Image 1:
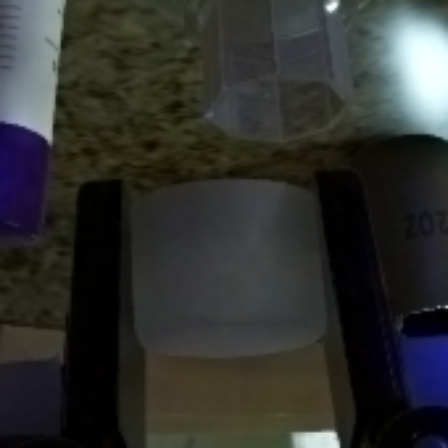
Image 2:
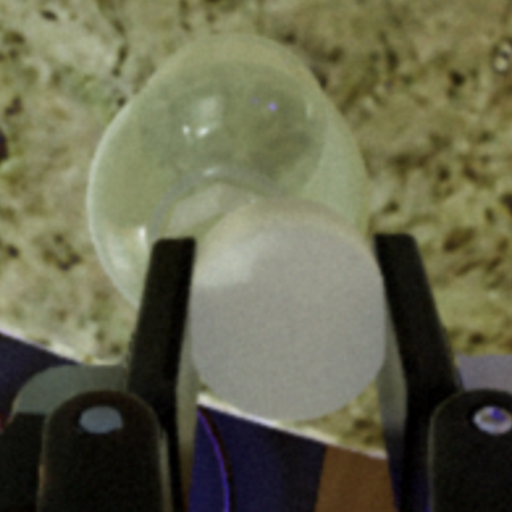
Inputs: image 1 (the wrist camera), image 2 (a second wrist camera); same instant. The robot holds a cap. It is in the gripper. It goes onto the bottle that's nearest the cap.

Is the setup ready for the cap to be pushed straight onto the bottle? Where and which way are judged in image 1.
No. Move the cap 9.3 mm right and 1.9 mm toward the camera. Then slide it straight on.
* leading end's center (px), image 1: (224,213)
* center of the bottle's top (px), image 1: (280,110)
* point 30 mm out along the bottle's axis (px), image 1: (298,300)
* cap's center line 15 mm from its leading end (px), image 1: (229,313)
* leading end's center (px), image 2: (283,288)
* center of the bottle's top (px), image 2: (223,271)
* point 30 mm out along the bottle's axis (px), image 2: (217,339)
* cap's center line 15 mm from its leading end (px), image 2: (288,321)
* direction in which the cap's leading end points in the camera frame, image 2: [-0.05, -0.02, 1.00]
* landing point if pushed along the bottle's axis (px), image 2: (280,258)
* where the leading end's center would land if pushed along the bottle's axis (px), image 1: (219,120)
